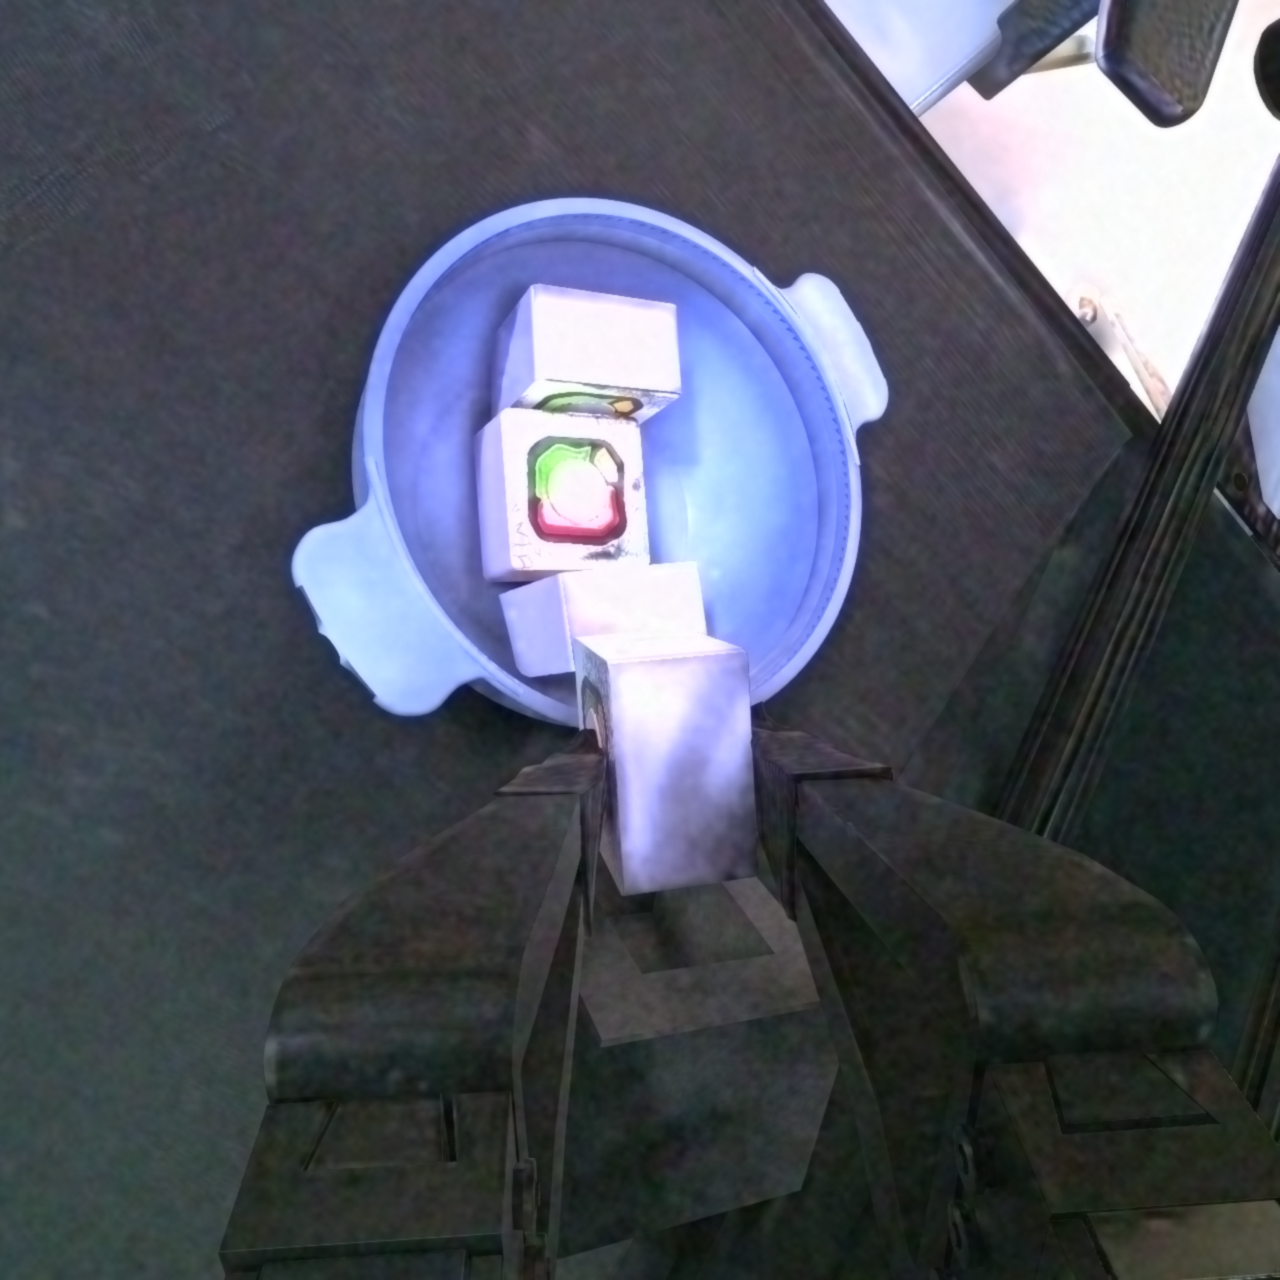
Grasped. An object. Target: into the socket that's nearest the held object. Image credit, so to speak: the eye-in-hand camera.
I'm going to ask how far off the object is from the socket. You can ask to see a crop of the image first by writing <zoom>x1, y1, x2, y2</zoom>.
<zoom>460, 690, 970, 1200</zoom>
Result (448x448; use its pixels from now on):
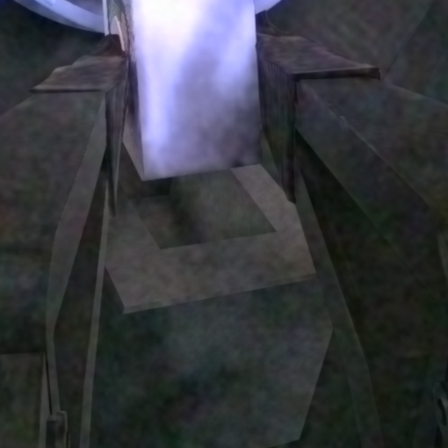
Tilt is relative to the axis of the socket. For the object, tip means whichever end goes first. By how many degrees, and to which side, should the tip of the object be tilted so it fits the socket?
15° to the left
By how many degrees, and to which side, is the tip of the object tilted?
15° to the right
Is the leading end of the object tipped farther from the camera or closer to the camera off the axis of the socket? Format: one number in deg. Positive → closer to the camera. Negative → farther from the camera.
10
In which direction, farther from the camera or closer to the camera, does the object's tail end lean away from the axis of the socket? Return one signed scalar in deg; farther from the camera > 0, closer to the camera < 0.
10
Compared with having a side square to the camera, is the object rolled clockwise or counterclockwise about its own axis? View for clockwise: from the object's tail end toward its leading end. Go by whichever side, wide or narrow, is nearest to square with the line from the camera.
counterclockwise
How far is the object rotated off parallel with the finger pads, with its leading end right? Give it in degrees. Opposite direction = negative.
1
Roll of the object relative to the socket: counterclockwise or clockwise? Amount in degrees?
clockwise, 12°
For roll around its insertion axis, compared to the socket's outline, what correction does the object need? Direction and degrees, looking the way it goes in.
Counterclockwise 12°
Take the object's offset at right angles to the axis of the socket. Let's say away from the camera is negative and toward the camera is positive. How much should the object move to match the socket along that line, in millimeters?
+2 mm
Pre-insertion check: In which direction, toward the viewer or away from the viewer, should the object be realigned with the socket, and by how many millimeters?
Toward the viewer, 2 mm
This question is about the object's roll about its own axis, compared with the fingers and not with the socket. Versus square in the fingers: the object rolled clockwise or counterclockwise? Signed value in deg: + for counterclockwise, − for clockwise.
10
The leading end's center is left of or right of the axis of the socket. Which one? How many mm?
0 mm
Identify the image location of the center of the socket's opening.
(174,172)
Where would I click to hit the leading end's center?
(178,140)
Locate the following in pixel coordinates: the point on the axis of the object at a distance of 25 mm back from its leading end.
(171,18)
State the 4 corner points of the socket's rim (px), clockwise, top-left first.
(85,121), (186,114), (278,231), (158,249)
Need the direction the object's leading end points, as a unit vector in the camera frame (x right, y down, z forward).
[0.06, 0.99, 0.12]
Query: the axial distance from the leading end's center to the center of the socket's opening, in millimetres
6 mm
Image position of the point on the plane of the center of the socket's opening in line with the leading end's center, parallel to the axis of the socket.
(173,167)
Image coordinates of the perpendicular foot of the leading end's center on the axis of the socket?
(180,144)
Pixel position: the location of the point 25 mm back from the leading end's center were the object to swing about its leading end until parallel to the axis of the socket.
(202,27)
